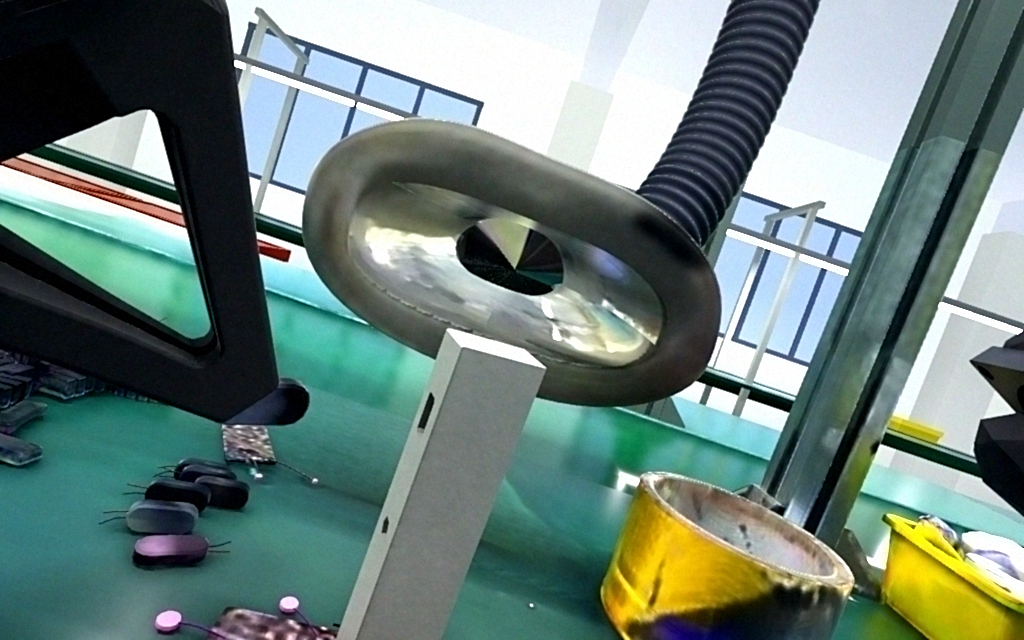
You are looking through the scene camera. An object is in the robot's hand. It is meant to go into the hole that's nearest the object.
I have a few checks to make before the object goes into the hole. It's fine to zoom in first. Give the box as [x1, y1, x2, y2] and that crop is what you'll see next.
[220, 280, 500, 560]
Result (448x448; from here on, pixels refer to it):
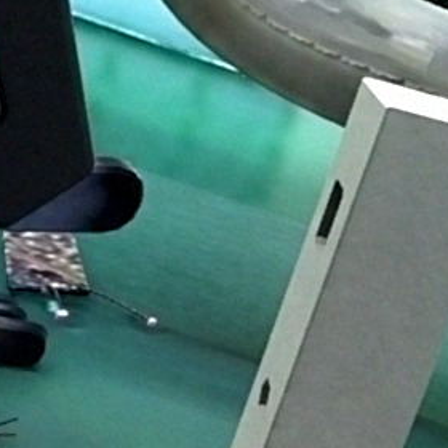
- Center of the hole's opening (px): [328, 216]
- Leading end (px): [138, 196]
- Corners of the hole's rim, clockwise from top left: [336, 176], [344, 191], [320, 258], [313, 240]
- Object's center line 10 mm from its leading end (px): [69, 193]
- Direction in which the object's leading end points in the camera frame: [0.75, 0.14, 0.64]
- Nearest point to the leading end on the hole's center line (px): [145, 179]
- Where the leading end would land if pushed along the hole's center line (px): [321, 231]
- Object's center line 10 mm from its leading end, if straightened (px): [68, 182]

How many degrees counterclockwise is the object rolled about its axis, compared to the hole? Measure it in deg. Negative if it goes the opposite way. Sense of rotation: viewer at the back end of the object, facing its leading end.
0

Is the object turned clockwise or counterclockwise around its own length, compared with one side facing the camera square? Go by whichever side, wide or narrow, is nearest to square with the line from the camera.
Clockwise

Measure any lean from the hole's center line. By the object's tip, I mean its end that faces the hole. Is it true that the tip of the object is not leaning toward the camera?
Yes

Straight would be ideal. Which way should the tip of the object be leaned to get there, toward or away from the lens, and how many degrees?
Toward the lens, 14°

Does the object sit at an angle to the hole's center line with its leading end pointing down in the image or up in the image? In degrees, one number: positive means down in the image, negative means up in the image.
-8

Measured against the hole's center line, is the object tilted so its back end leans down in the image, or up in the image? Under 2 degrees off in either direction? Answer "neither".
Down

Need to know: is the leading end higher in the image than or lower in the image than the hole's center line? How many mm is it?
Lower, 2.6 mm

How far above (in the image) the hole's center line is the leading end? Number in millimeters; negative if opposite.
-2.6
